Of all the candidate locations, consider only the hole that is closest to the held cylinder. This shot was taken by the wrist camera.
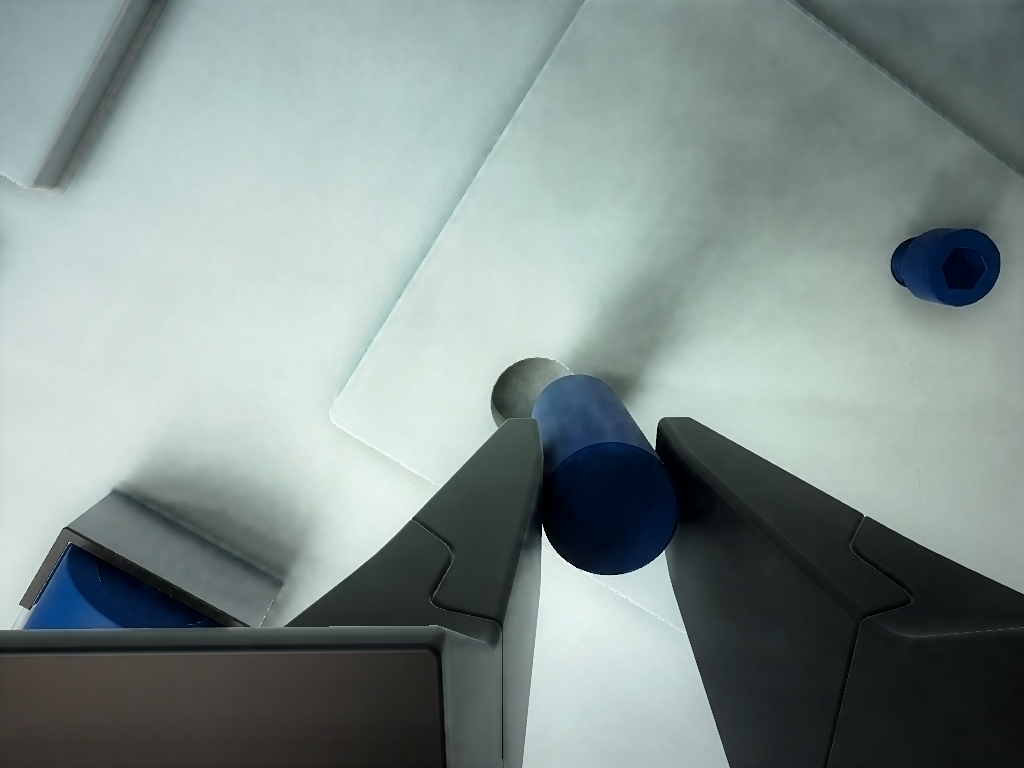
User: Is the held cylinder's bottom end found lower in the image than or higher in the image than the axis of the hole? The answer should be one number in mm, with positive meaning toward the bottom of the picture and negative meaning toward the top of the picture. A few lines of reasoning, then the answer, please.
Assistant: Leading end at [577, 419], hole at [537, 402]
Gap along the axis ≈ 8.0 mm
Pushed straight in, it lands at [572, 408]
Its miss has a component of 6.3 px toward the bottom of the picture
Scale that way ≈ 5.3 px/mm
Offset = 6.3 / 5.3 = 1.2 mm
=> 1.2
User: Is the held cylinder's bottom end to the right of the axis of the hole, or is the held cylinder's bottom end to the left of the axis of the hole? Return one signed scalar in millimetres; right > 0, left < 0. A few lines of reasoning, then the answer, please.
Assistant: Leading end at [577, 419], hole at [537, 402]
Gap along the axis ≈ 8.0 mm
Pushed straight in, it lands at [572, 408]
Its miss has a component of 35.2 px right
Scale that way ≈ 5.42 px/mm
Offset = 35.2 / 5.42 = 6.5 mm
=> 6.5
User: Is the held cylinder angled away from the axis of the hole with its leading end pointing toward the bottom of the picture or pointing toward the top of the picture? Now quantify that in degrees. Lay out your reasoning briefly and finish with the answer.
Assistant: Leading end at [577, 419]
30 mm back along its center line: [594, 466]
If it were straight, that would be at [604, 472]
The difference has a component of 6.9 px toward the top of the picture
At about 6.92 px/mm, that's 6.9 / 6.92 = 1.0 mm
Its rear end leans asin(1.0 / 30) = 2° that way, so its leading end points toward the bottom of the picture
=> 2 deg down
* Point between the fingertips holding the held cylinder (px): [583, 455]
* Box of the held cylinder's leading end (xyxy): [531, 373, 623, 464]
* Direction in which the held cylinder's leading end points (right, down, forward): [0.00, -0.17, 0.99]
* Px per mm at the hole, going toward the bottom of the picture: 5.3
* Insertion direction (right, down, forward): [-0.04, -0.20, 0.98]
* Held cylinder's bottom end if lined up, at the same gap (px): [540, 413]
